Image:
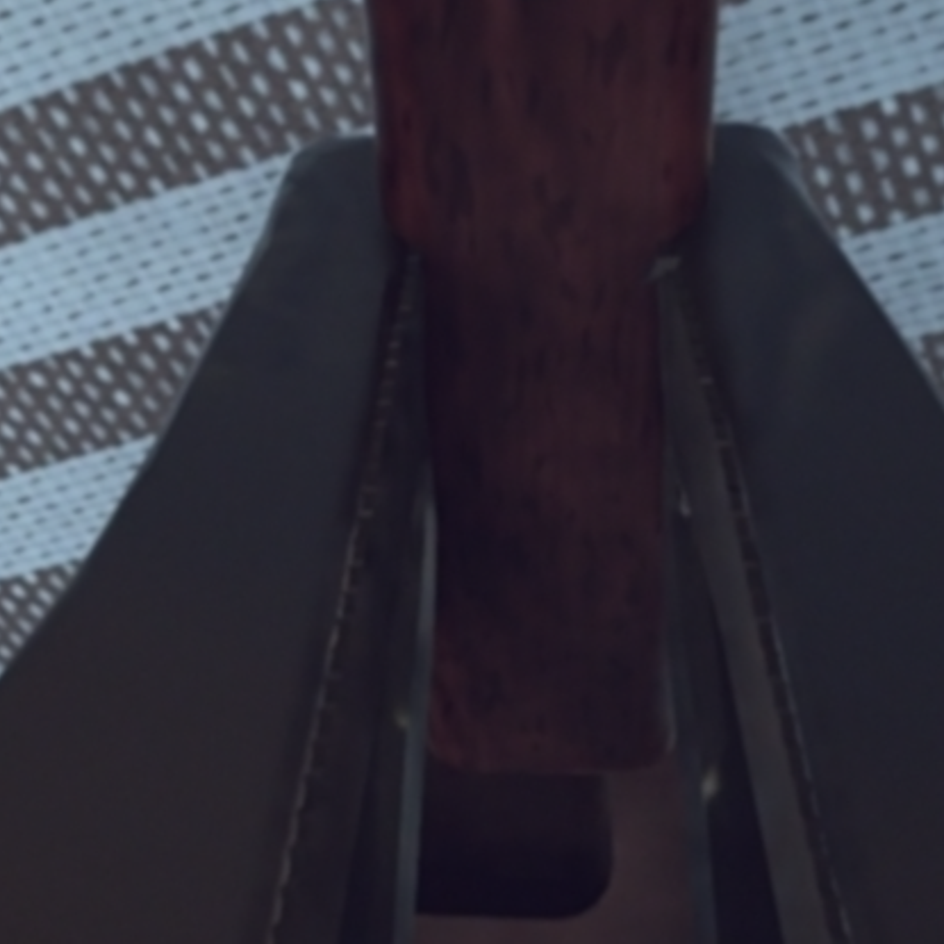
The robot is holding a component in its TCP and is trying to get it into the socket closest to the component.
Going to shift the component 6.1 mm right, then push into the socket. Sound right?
Not yet. That move goes the wrong way. Tilt the component's back end 10° to the far side, pivoting on its leading end. Shift the component 6.1 mm left. Then guide it straight in.
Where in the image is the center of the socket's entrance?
(452, 798)
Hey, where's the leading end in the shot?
(548, 702)
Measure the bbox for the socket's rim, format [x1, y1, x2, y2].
[280, 688, 615, 922]
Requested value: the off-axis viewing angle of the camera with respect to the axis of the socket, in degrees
35
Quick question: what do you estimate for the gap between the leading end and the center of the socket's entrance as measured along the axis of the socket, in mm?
10.5
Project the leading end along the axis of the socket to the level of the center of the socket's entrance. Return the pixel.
(548, 807)
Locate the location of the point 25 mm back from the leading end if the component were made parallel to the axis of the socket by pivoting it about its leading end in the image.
(548, 395)
